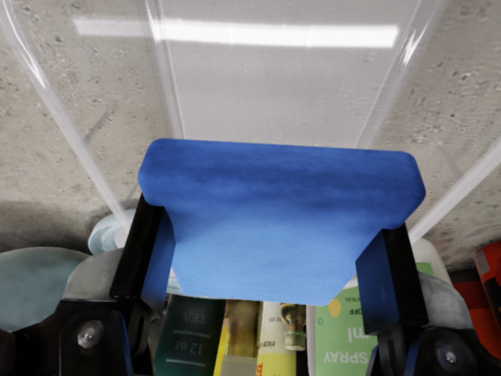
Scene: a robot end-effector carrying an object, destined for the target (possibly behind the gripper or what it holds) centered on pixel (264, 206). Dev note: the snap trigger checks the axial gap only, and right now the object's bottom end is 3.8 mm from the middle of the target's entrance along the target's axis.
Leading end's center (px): (263, 223)
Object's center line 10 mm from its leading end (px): (262, 247)
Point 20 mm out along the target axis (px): (259, 256)
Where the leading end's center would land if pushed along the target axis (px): (264, 214)
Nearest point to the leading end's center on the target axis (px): (263, 214)

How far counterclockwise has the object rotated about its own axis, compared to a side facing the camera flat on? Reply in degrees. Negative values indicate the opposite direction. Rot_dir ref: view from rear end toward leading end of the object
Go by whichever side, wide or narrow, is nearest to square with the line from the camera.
-3.5

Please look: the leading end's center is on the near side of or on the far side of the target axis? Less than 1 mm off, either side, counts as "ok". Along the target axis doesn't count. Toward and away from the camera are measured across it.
Far side

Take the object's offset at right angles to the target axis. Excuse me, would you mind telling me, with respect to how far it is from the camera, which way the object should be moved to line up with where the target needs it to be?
Nearer the camera

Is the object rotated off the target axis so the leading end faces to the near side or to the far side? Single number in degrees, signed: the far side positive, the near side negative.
0.8

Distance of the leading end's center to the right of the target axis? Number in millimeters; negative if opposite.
0.5

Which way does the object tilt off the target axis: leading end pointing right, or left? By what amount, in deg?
0.9 deg left
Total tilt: 1.2 deg
